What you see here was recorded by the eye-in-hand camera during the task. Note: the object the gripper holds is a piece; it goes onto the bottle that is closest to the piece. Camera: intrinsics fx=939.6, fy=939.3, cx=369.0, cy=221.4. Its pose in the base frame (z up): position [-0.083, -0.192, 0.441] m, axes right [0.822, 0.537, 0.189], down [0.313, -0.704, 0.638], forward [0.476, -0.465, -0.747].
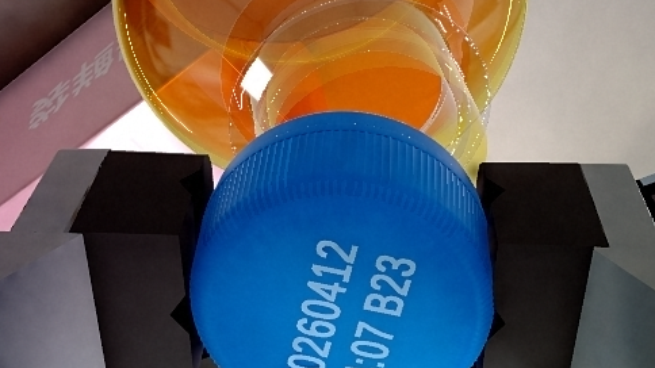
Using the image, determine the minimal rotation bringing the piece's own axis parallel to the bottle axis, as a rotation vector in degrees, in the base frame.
[1, 15, 0]

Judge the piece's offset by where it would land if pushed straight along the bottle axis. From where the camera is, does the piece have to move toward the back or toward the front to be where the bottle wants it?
back

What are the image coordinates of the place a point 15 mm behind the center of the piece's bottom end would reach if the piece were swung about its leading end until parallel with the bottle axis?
[375, 341]

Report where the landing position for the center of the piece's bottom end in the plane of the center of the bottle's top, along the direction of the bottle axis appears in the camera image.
[321, 139]

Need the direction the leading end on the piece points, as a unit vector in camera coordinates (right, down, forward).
[0.02, -0.52, 0.85]

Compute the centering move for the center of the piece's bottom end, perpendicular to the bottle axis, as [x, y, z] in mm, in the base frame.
[4.6, 2.8, 0.0]

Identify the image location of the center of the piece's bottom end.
[346, 233]

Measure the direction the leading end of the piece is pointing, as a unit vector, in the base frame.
[0.26, -0.02, -0.97]

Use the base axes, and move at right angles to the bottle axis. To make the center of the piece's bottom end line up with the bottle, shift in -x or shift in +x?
+x

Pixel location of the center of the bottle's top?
[367, 135]

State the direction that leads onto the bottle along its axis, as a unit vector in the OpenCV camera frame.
[-0.19, -0.64, 0.75]

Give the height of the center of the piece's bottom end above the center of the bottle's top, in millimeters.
16.8 mm

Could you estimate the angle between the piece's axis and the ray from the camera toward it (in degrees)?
32°

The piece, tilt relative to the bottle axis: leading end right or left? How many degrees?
right, 10°

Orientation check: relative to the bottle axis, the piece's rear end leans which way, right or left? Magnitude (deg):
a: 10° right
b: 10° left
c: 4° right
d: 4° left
b

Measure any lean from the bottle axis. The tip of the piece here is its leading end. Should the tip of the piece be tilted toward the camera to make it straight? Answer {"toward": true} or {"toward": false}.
{"toward": true}

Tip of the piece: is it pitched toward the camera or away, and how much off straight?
Away, 12°

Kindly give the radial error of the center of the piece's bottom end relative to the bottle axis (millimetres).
5.4 mm
